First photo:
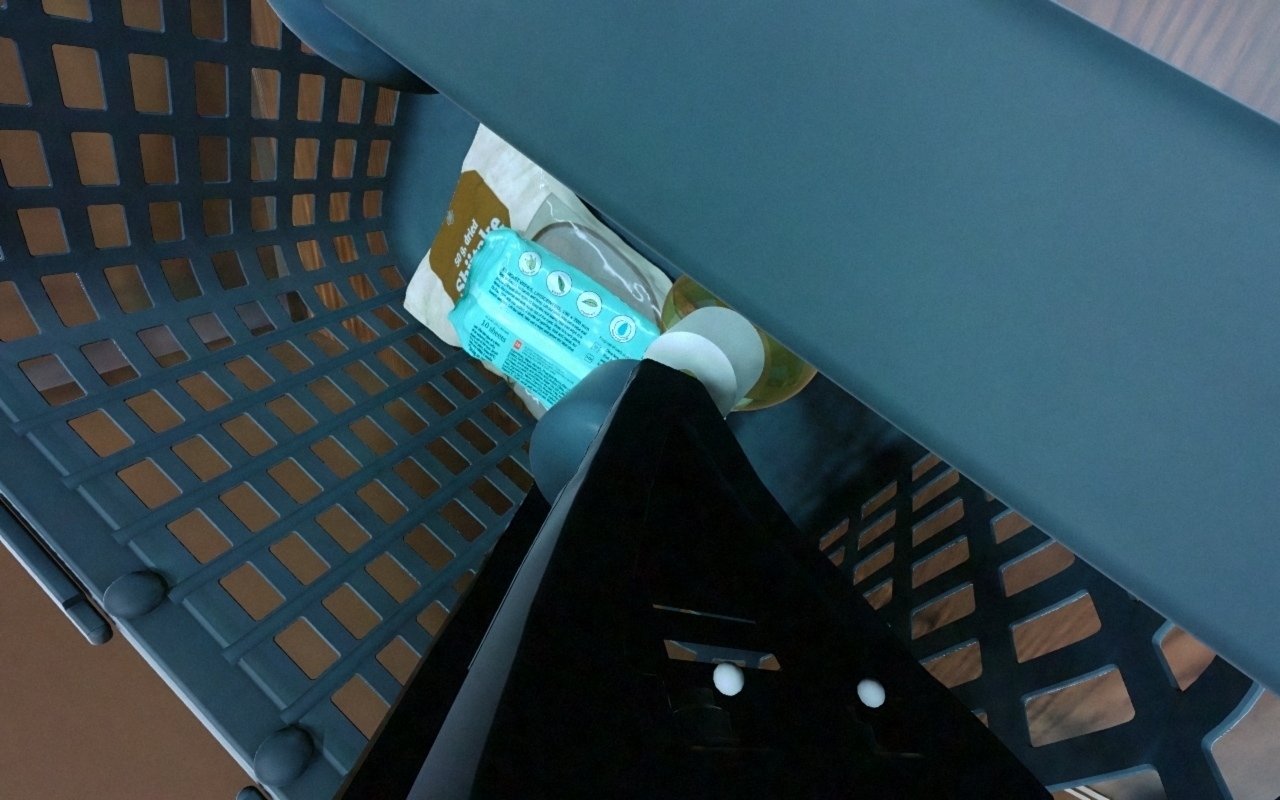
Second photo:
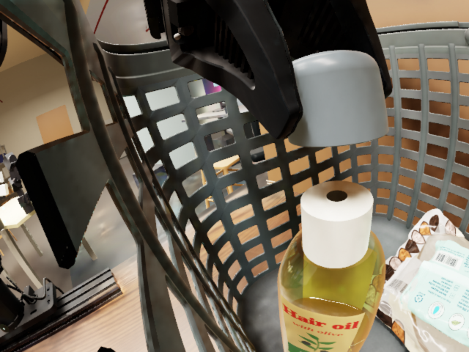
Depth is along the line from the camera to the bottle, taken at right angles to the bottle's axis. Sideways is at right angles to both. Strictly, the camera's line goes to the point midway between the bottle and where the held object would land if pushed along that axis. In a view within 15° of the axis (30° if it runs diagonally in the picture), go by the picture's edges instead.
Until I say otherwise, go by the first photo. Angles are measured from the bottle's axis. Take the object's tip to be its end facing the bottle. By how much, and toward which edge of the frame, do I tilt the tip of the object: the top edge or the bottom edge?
4° toward the bottom edge
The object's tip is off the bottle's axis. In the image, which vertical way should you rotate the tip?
Down
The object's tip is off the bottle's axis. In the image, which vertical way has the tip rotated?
Up
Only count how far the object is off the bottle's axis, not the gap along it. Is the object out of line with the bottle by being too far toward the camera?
No
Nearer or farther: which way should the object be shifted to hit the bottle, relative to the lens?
Nearer
